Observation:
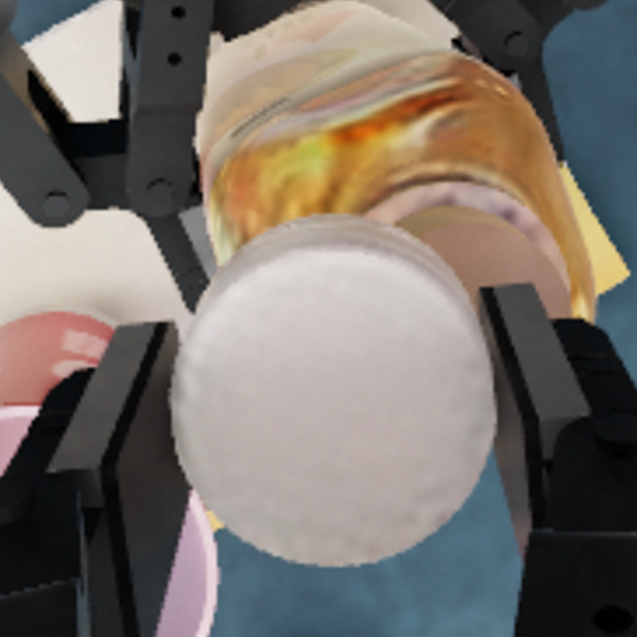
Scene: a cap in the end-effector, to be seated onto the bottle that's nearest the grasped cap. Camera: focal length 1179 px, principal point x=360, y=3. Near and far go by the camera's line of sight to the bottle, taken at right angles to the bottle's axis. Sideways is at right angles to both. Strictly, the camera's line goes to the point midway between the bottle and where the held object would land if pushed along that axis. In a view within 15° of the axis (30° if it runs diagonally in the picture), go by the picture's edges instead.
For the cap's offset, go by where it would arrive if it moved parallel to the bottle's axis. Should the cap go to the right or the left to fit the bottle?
It should go to the right.
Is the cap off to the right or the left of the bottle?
It's off to the left.
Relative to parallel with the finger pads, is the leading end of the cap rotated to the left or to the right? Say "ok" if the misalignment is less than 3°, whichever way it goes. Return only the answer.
ok
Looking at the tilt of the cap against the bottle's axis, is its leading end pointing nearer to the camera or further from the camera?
Further
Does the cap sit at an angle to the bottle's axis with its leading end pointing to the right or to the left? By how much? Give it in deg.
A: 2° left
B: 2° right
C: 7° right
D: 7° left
C
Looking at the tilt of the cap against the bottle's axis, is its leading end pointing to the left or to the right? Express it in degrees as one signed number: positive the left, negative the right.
-7
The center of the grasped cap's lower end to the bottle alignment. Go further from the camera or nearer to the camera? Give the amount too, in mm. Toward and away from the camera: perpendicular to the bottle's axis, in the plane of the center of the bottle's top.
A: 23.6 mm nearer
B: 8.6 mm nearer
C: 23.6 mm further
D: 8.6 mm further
D
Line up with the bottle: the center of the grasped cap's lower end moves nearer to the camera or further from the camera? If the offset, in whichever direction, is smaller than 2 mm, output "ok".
Further
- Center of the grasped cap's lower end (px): x=335, y=358
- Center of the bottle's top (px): x=464, y=338
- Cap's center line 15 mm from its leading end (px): x=333, y=404
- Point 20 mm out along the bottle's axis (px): x=504, y=398
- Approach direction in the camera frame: [-0.15, -0.09, 0.98]
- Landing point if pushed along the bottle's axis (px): x=330, y=343
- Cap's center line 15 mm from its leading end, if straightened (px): x=352, y=407
